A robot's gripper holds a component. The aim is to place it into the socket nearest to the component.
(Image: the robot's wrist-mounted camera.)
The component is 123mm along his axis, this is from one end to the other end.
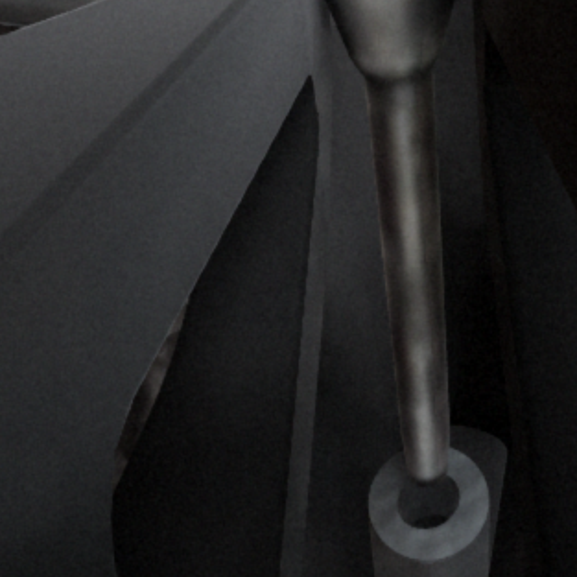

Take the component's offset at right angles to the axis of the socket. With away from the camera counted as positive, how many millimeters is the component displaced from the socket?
3.0 mm

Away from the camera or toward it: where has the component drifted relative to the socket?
Away from it

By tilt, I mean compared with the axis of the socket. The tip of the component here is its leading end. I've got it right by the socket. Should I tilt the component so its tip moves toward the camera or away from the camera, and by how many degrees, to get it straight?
Tip toward the camera, 3°
